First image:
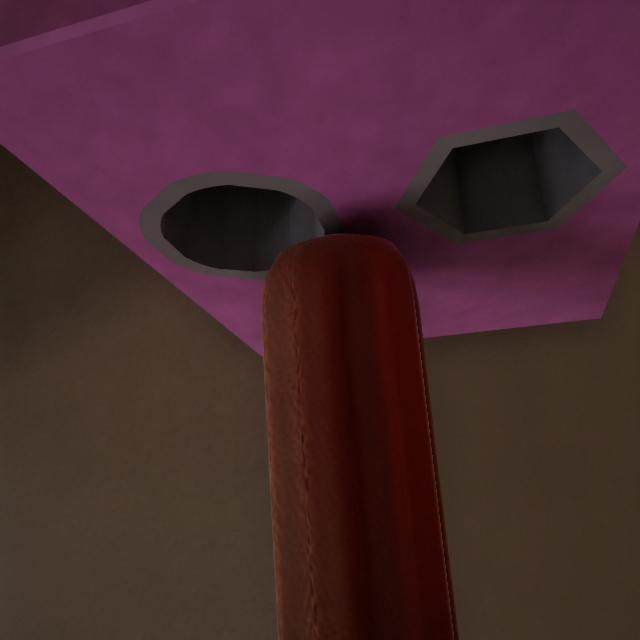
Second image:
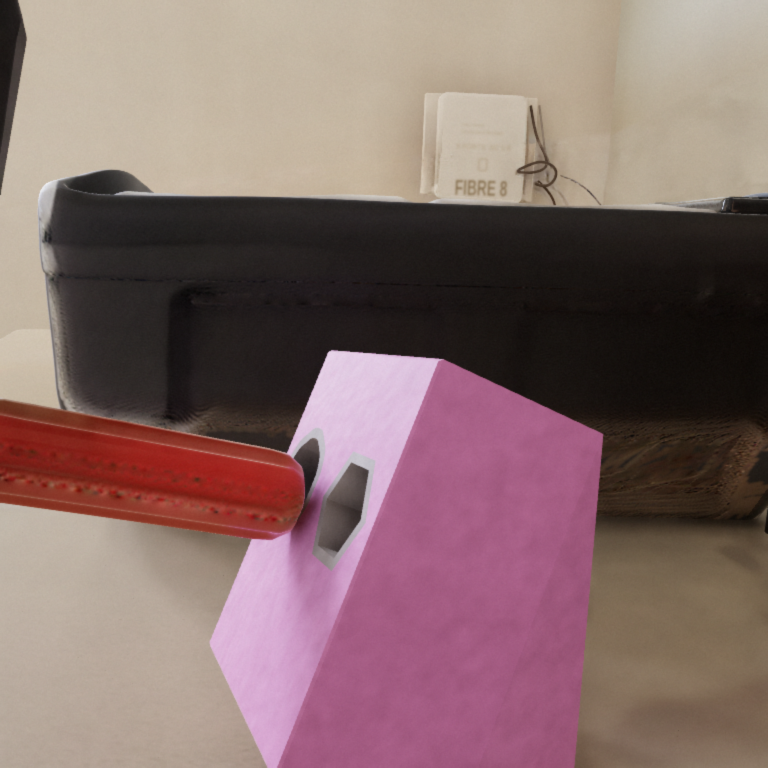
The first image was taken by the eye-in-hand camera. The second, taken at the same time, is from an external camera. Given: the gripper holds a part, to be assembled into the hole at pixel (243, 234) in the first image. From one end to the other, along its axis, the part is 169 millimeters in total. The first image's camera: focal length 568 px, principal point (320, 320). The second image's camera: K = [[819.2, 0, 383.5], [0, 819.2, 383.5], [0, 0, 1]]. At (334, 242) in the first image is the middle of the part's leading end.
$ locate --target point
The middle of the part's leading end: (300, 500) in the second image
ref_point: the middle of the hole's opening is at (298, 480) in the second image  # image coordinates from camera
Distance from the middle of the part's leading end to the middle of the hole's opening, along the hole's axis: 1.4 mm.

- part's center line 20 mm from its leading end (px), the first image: (349, 413)
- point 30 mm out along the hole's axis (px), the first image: (230, 495)
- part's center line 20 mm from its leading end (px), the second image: (202, 484)
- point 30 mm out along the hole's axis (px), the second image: (164, 430)
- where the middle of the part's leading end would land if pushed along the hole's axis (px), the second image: (306, 502)
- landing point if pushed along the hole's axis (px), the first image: (334, 232)
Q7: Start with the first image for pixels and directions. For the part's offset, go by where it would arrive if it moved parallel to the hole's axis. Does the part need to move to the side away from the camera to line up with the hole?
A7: Yes
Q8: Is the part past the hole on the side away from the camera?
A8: No
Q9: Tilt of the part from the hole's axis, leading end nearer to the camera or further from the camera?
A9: nearer
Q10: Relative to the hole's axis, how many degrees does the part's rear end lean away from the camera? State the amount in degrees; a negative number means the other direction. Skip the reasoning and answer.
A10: +9
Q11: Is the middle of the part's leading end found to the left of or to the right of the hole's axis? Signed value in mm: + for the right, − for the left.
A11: +10.8
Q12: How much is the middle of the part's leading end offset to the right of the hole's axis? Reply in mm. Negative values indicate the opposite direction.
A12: +10.8
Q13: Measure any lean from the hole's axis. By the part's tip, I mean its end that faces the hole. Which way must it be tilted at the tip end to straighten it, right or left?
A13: right
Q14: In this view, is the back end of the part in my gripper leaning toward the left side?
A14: No
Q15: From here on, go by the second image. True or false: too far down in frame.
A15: True
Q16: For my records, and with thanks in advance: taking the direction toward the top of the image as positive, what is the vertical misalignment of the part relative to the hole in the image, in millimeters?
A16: -3.7 mm
